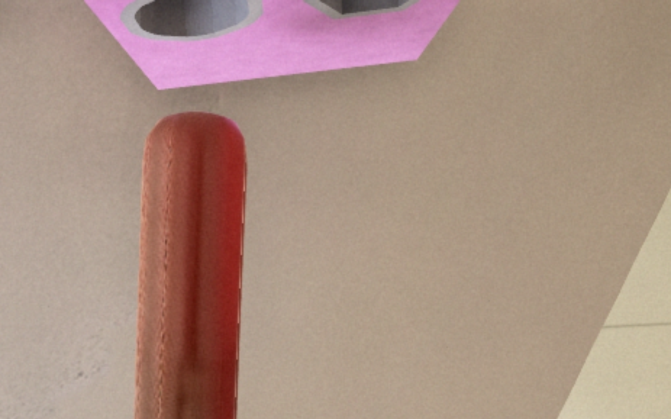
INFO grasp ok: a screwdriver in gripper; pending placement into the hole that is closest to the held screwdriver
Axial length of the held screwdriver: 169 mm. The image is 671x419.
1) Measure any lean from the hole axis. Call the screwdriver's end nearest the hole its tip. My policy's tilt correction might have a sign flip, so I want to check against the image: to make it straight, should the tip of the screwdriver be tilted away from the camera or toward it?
The tip should be tilted toward the camera.

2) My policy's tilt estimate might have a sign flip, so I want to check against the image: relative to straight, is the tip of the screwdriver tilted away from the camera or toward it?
The tip is tilted away from the camera.

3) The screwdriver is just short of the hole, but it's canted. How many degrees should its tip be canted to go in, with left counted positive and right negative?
+6.2°

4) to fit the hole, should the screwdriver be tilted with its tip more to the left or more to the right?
left
